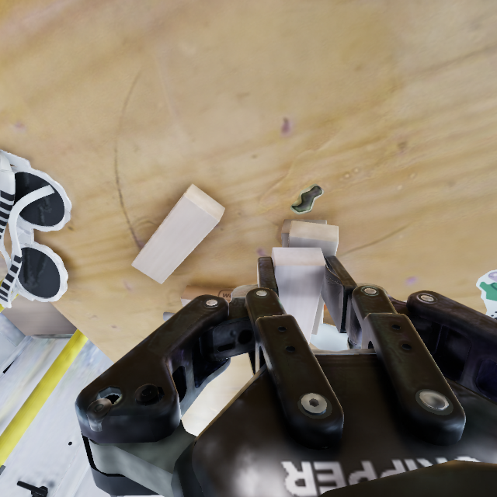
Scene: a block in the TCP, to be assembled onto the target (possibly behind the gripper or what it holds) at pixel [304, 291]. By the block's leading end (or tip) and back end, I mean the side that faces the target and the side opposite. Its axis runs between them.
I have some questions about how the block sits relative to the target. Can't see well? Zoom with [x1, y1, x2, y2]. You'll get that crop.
[210, 190, 380, 360]
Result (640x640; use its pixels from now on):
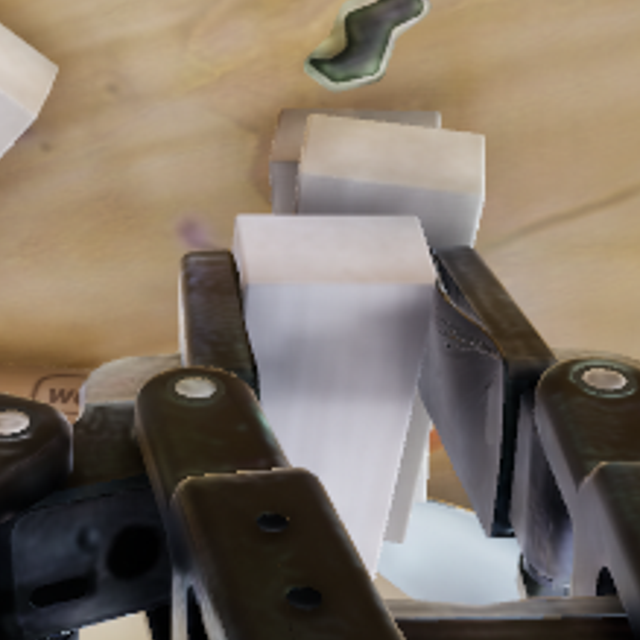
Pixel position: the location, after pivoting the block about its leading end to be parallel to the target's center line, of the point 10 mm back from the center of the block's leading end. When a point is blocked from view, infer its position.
[290, 462]
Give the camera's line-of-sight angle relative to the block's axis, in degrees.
47 deg
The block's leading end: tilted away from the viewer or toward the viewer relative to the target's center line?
away
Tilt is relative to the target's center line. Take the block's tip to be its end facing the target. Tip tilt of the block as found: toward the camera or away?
As found, the tip is tilted 2° away from the camera.
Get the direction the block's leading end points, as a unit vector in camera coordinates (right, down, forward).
[-0.03, -0.61, 0.79]
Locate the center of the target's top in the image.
[357, 381]
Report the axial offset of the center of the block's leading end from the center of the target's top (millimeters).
4 mm
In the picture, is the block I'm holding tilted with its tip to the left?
Yes
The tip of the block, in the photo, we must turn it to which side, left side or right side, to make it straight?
right
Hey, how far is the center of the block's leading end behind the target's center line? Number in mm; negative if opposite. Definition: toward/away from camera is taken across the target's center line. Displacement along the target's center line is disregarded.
4
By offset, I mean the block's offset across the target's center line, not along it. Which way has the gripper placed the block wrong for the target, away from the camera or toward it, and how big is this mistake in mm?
Away from the camera, 4 mm.
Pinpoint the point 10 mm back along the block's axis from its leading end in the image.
[306, 462]
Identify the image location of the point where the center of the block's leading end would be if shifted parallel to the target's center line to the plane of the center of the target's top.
[301, 390]
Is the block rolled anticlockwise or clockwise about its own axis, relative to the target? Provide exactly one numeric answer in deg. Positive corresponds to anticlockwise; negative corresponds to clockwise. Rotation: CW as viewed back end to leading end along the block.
-1
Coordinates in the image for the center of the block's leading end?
[298, 411]
